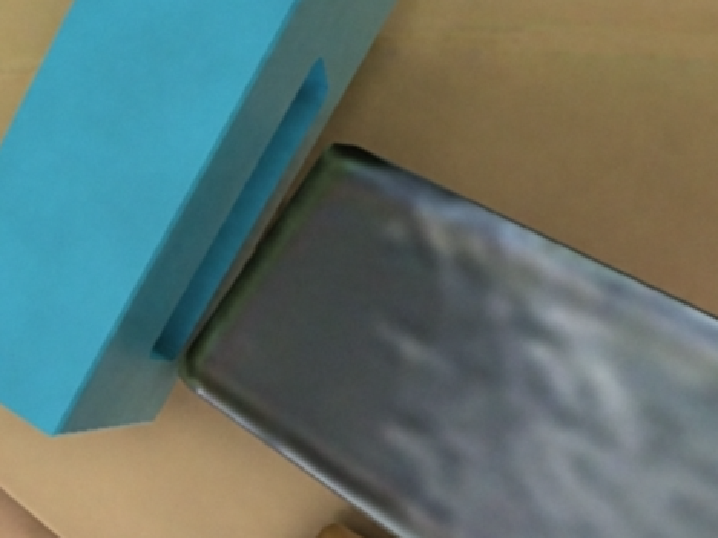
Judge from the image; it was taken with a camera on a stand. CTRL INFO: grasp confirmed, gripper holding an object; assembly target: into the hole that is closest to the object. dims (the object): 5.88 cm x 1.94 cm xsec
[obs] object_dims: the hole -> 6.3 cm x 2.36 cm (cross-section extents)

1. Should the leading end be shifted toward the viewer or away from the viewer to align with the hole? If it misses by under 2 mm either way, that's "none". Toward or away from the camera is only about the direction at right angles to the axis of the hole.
Toward
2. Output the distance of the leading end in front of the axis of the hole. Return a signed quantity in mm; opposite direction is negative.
-18
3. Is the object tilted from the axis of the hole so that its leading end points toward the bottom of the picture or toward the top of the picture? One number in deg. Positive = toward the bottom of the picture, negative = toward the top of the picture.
-4
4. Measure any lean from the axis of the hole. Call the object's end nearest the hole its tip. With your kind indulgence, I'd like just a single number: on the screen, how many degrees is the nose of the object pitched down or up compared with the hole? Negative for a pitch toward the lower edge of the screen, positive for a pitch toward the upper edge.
+4°
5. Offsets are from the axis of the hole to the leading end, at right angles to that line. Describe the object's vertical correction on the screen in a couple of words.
Move it up
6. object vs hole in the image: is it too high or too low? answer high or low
low
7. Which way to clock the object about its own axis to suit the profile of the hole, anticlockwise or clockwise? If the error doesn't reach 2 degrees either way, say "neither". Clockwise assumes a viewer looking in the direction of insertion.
neither
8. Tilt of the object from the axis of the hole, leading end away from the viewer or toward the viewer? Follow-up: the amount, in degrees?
7 degrees away
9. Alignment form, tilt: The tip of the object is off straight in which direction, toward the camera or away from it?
The tip is off straight by 7° away from the camera.
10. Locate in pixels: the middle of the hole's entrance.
(240, 221)
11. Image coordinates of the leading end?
(257, 265)
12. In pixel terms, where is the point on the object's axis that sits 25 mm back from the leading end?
(364, 328)
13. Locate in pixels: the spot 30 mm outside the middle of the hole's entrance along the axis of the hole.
(391, 292)
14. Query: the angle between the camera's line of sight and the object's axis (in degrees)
73
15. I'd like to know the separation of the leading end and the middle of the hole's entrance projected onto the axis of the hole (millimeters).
4
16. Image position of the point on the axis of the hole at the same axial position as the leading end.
(258, 229)
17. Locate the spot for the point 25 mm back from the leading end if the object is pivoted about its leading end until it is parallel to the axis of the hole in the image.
(371, 321)
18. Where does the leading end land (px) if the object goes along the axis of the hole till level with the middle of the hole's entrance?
(241, 257)
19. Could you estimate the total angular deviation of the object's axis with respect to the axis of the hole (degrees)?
8
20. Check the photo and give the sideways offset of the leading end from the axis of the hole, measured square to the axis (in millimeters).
19
